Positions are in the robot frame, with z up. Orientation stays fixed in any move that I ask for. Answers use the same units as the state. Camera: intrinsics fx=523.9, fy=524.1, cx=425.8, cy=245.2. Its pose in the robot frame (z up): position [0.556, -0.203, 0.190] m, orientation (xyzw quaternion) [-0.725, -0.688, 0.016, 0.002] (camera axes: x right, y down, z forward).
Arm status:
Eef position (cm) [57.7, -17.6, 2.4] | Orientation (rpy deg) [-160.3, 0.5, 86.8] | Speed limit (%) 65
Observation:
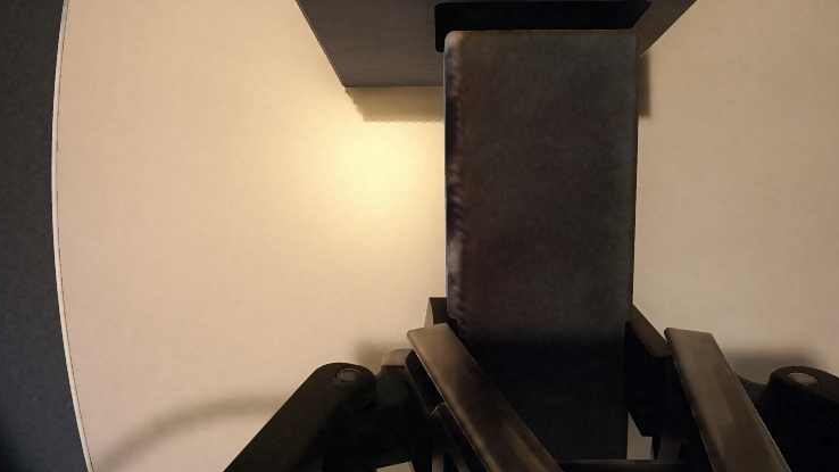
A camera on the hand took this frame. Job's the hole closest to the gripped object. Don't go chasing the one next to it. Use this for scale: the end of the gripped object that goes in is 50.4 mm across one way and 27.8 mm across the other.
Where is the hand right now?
[57.7, -17.6, 2.4]

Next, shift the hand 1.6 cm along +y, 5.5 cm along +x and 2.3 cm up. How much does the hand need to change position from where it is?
[5.5, 1.6, 2.3]
